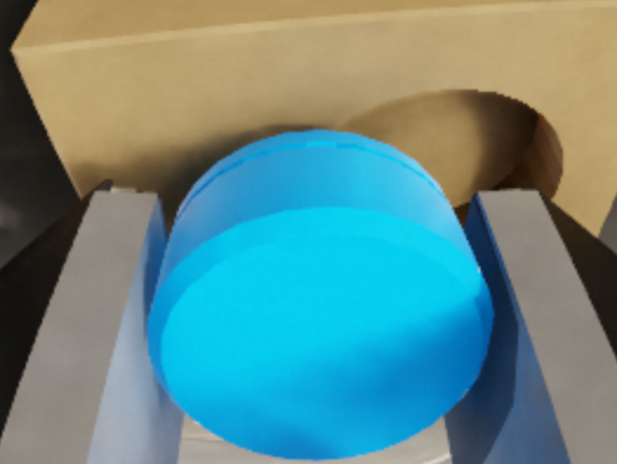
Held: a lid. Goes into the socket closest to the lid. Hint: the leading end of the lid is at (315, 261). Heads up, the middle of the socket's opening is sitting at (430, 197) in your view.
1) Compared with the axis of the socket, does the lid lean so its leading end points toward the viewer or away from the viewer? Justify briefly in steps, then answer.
If it were straight, the lid would be seen about 56° from end-on
It's seen about 35° from end-on
Its tail end leans 56 - 35 = 21° toward the viewer, so its leading end points away from the viewer
Answer: Away
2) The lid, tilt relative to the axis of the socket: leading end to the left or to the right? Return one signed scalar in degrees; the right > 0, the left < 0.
-3
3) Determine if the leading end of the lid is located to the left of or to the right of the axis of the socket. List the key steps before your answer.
Leading end at (315, 261), socket at (430, 197)
Gap along the axis ≈ 7.2 mm
Pushed straight in, it lands at (311, 207)
Its miss has a component of 119.8 px to the left
Scale that way ≈ 8.99 px/mm
Offset = 119.8 / 8.99 = 13.3 mm
Answer: Left
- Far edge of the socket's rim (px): (432, 271)
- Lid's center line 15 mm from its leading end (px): (323, 363)
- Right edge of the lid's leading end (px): (457, 234)
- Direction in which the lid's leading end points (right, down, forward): [-0.04, -0.33, 0.94]
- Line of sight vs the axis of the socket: 52°
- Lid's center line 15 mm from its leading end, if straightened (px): (323, 396)
